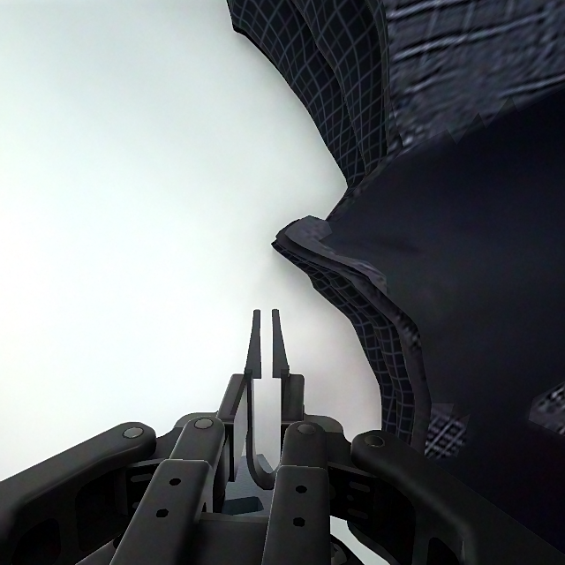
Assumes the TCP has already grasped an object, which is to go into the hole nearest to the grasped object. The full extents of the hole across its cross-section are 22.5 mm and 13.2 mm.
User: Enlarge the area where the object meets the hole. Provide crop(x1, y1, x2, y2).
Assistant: crop(160, 330, 390, 560)
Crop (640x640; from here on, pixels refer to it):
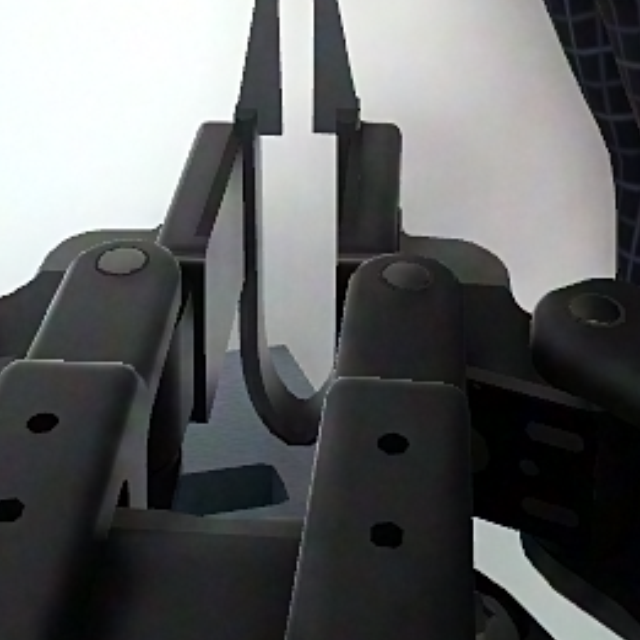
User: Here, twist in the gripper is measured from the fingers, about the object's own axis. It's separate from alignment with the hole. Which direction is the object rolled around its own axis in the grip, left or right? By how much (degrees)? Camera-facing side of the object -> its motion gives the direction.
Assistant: Left, 1°
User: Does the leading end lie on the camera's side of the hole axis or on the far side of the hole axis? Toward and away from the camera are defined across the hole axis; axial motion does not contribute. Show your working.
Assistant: Leading end at (301, 430), hole at (207, 492)
Gap along the axis ≈ 6.3 mm
Pushed straight in, it lands at (301, 473)
Its miss has a component of 14.0 px away from the camera
Scale that way ≈ 3.25 px/mm
Offset = 14.0 / 3.25 = 4.3 mm
Answer: Far side
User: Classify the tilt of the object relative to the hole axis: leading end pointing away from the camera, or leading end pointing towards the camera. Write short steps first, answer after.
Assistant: If it were straight, the object would be seen about 67° from end-on
It's seen about 48° from end-on
Its back end leans 67 - 48 = 19° towards the camera, so its leading end points away from the camera
Answer: Away
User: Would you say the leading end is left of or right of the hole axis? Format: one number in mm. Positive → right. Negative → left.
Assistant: 13.8
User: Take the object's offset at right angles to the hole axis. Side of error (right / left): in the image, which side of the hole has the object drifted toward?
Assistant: Right
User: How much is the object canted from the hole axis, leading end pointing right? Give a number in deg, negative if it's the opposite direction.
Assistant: 1
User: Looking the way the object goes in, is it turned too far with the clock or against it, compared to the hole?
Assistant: With it
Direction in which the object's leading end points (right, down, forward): [0.00, 0.96, 0.27]
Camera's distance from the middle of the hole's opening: 18.9 cm
